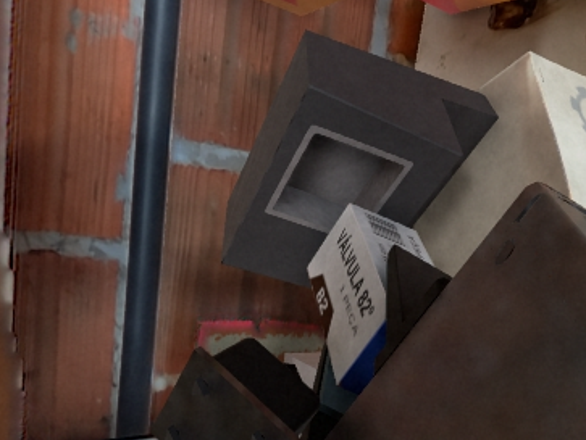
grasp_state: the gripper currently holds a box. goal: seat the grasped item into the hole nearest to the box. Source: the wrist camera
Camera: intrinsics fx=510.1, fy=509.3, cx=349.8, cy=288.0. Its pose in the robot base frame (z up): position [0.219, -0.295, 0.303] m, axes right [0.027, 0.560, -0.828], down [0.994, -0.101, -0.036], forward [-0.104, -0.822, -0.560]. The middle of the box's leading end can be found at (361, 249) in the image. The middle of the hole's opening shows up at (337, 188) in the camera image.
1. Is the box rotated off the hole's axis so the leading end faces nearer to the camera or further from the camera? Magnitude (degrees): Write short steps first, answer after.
If it were straight, the box would be seen about 45° from end-on
It's seen about 34° from end-on
Its tail end leans 45 - 34 = 11° nearer to the camera, so its leading end points further from the camera
=> further, 11°
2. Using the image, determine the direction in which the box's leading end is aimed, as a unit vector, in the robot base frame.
[-0.68, -0.69, -0.27]
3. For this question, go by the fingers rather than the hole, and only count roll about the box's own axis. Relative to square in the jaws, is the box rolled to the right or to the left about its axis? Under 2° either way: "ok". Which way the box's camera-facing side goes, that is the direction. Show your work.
Across its leading end, its midline runs from (339, 281) to (384, 215)
Square in the fingers, that would run from (340, 281) to (384, 215)
So it's rolled about 1° to the right
=> ok
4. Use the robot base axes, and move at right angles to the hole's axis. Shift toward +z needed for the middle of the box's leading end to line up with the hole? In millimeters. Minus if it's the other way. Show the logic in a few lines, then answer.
Move to the right ≈ -6.9 mm, along [-0.09, 0.58, -0.81]
Move further from the camera ≈ -28.1 mm, along [0.56, -0.64, -0.53]
z: -6.9 × -0.81 + -28.1 × -0.53 = 20.5 mm
=> 20.5
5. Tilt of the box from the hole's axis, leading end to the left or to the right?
left
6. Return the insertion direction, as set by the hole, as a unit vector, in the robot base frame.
[-0.82, -0.50, -0.27]
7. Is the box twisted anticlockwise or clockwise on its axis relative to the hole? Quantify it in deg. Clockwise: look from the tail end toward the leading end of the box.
clockwise, 5°
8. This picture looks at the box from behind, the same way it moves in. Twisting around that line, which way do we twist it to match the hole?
Counterclockwise.
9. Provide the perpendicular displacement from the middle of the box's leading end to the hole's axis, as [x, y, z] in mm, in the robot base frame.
[-15.1, 14.0, 20.4]
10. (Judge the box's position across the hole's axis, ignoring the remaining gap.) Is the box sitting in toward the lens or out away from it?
out
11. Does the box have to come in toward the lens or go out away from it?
in
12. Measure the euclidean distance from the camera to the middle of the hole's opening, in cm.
20.8 cm
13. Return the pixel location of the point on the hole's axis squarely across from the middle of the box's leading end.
(338, 201)
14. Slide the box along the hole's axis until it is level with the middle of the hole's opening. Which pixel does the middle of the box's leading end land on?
(359, 236)
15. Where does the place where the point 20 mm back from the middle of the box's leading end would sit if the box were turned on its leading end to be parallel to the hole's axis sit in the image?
(366, 284)
